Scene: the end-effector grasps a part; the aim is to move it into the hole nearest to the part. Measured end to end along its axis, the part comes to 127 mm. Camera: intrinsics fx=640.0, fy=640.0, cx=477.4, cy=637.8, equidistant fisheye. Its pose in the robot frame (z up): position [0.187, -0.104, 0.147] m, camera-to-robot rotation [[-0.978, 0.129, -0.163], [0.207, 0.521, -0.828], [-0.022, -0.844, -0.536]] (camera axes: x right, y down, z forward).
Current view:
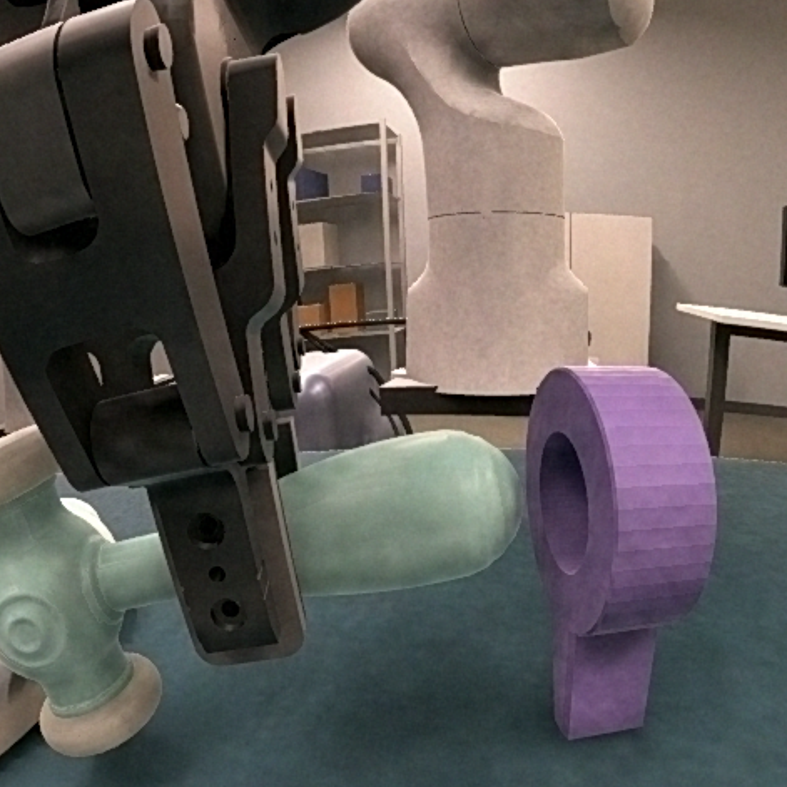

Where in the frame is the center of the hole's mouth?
(561,502)
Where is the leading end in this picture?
(521,490)
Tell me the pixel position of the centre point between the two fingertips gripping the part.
(258,582)
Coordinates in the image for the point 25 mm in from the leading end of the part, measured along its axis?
(402,511)
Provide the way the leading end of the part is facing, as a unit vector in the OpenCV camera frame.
[0.98, -0.20, 0.08]
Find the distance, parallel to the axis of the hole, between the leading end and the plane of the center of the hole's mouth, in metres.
0.0095 m
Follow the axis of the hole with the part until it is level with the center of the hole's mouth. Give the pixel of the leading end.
(564,487)
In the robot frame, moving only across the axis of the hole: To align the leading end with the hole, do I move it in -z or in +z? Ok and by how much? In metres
0.0041 m -z
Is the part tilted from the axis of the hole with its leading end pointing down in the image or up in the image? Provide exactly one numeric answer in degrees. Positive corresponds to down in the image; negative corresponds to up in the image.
-5
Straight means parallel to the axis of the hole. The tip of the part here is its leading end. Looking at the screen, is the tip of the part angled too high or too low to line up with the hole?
Too high
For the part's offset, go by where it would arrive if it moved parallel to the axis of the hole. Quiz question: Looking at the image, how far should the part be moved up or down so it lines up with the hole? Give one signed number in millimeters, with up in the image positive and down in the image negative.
-3.3 mm
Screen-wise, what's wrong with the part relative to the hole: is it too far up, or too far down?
It's too far up on the screen.
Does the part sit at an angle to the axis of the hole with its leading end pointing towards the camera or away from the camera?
Towards
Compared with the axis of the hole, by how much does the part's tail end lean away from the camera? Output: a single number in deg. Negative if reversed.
4
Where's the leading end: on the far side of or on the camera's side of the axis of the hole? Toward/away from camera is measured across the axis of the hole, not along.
Camera's side
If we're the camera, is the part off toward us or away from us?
toward us
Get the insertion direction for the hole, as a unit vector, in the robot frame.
[-1.00, 0.00, 0.00]
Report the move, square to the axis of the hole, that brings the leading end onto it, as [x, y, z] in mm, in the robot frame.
[0.0, -1.6, -4.1]
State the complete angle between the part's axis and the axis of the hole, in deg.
6
